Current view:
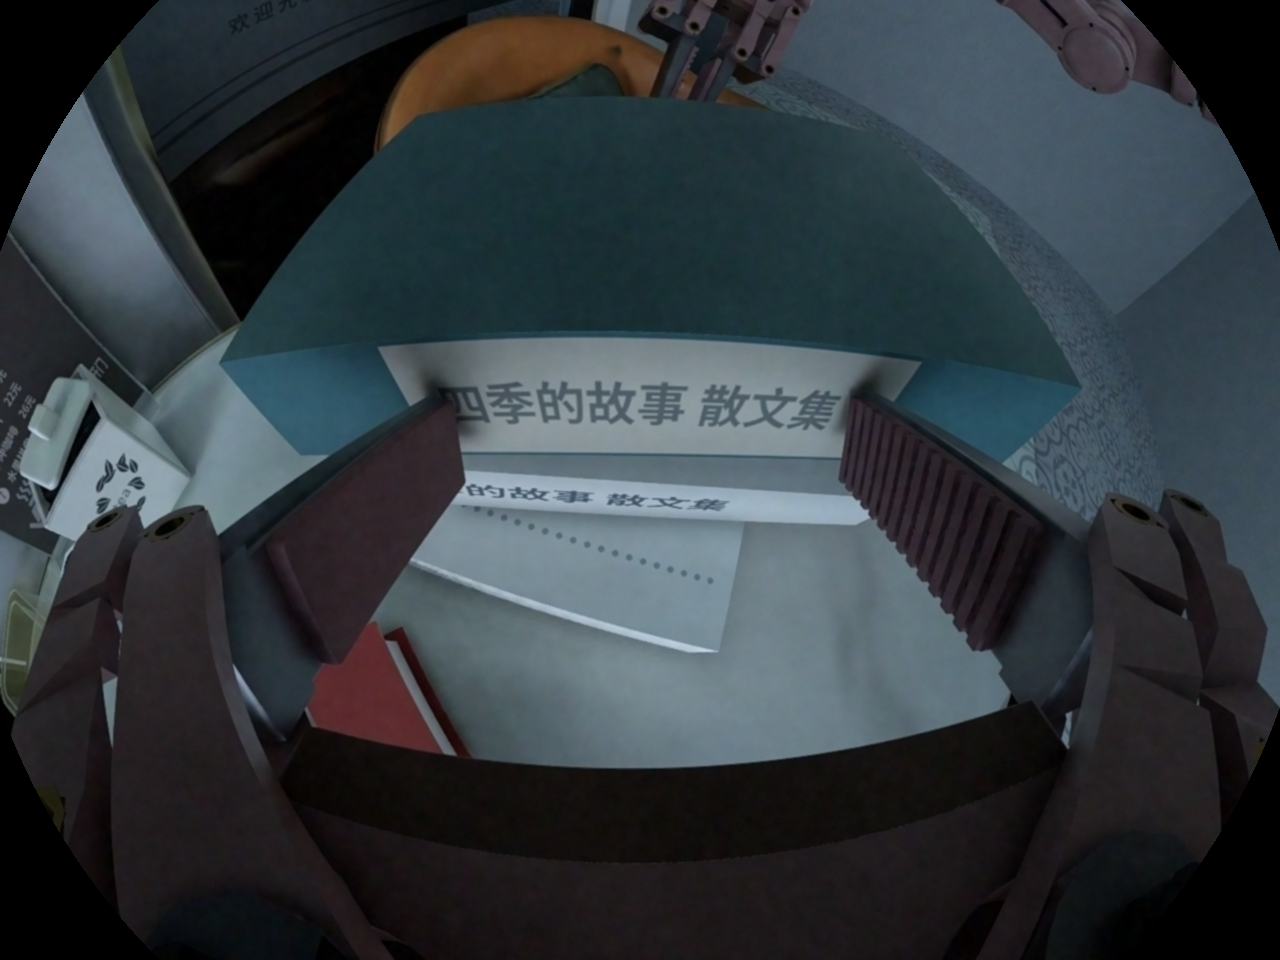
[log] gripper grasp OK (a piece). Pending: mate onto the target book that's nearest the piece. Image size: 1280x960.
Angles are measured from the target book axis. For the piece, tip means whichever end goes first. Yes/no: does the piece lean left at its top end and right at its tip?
yes
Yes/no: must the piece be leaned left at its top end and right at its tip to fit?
no
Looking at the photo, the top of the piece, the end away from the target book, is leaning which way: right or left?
left
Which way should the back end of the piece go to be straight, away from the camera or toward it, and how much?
Toward the camera, 5 degrees.
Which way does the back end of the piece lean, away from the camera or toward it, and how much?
Away from the camera, 5 degrees.
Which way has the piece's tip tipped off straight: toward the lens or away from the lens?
Toward the lens, by 5°.
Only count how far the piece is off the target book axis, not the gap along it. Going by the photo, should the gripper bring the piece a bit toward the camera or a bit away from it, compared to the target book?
A bit away from the camera, 11.7 mm.
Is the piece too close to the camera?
Yes.
